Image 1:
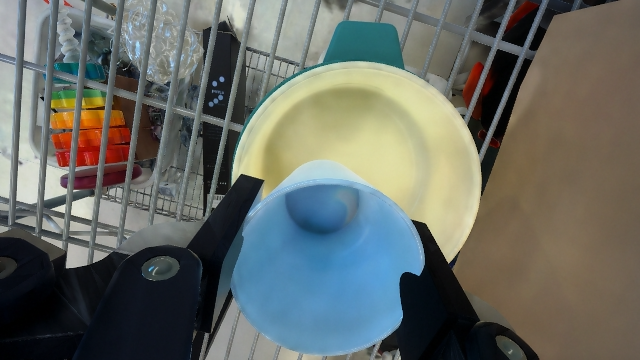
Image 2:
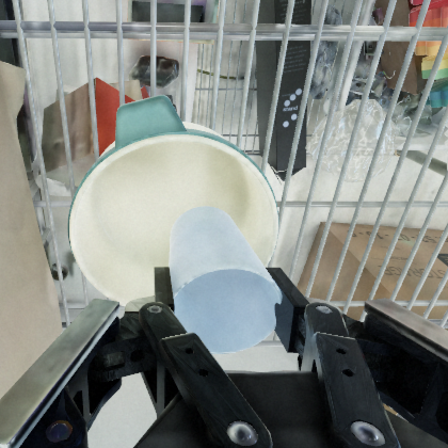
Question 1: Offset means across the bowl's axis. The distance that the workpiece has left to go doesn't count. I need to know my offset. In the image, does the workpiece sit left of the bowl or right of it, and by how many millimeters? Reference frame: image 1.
Left of it, 16.7 mm
